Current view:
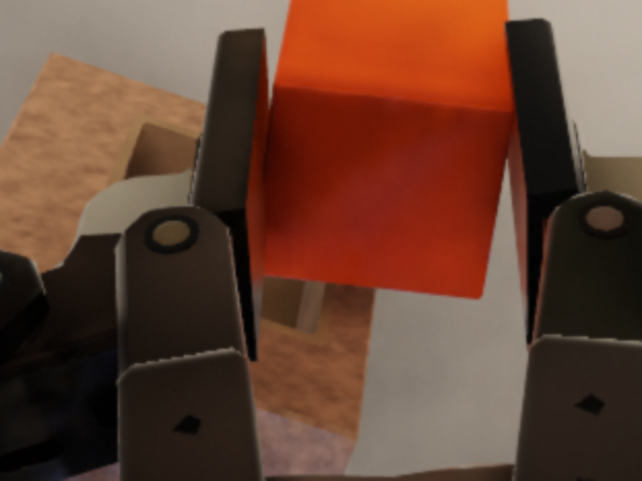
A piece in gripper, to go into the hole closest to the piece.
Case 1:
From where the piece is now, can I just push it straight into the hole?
No. Swing the piece's tail end 12 deg right, pivoting on its leading end. Twist it 2 deg clockwise, as seen from its tail end. Move the piece 18.9 mm left and 5.0 mm to the far side. Then push it straight in.
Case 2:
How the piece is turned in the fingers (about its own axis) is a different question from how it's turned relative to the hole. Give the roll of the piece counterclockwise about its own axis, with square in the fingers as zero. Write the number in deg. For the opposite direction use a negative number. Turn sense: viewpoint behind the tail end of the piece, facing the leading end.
-3
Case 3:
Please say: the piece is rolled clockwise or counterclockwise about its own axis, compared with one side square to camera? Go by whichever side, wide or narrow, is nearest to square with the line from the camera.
counterclockwise
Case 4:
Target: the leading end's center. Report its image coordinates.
(372, 215)
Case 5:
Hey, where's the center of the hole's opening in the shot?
(224, 221)
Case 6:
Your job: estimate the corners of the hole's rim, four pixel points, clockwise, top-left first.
(144, 120), (342, 188), (316, 336), (88, 260)
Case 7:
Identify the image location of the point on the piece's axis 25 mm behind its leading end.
(395, 58)
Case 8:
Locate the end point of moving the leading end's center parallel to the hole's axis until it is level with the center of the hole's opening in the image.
(338, 295)
